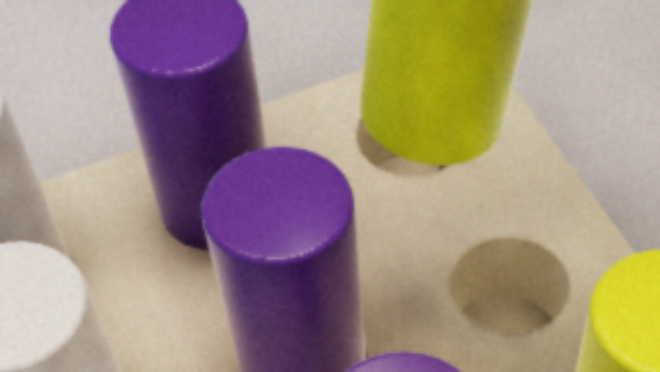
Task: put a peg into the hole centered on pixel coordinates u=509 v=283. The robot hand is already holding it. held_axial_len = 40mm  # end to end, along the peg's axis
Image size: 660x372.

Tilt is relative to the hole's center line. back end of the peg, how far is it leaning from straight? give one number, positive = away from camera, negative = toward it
+4°
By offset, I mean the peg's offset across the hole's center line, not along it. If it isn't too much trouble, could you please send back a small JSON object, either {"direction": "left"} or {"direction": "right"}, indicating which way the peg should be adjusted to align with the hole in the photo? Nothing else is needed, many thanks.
{"direction": "right"}
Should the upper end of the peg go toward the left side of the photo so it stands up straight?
Yes
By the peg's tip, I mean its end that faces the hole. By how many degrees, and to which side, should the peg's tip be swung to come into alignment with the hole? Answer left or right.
6 degrees, right
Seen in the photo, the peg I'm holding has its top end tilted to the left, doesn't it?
No
